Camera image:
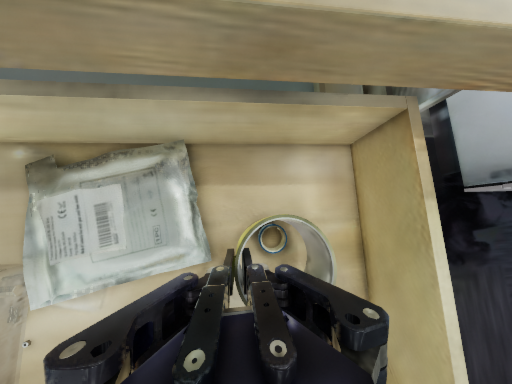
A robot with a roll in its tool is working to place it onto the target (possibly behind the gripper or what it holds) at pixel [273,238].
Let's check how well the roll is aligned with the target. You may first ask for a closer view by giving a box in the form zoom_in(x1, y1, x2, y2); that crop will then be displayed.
zoom_in(220, 200, 350, 330)
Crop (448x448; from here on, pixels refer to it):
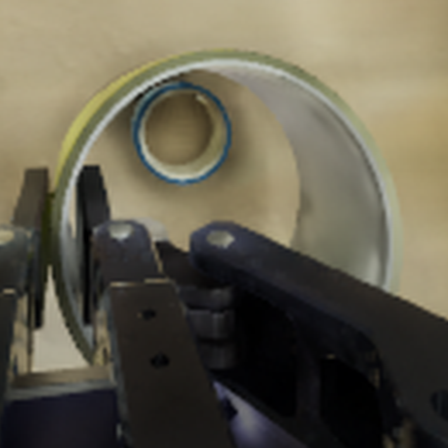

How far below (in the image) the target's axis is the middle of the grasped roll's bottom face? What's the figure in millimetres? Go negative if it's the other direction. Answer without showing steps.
16

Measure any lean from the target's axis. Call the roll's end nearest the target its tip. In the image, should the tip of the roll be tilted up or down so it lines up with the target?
up

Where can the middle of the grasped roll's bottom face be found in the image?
[185, 187]

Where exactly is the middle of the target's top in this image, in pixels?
[183, 133]

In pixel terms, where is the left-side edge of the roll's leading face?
[54, 190]

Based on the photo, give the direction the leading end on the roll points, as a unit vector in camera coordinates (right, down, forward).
[-0.10, 0.19, 0.98]

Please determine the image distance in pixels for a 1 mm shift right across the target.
2.8

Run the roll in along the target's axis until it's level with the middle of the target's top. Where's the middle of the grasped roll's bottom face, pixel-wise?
[181, 181]
